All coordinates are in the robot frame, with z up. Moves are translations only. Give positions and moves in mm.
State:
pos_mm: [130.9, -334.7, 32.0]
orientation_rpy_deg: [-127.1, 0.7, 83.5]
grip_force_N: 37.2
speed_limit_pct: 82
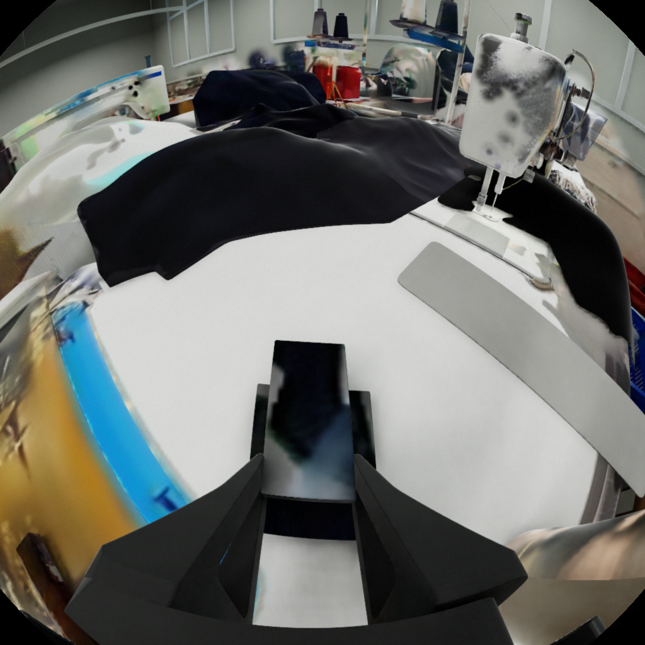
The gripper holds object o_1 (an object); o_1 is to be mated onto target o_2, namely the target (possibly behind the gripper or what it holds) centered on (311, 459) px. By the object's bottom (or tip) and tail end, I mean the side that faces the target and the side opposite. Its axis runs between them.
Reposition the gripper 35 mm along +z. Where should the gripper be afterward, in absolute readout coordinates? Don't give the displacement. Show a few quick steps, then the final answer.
Now at [130.9, -334.7, 32.0]
Move by [0.0, 0.0, 35.0]
x: 130.9 + 0.0 = 130.9
y: -334.7 + 0.0 = -334.7
z: 32.0 + 35.0 = 67.0
Answer: [130.9, -334.7, 67.0]
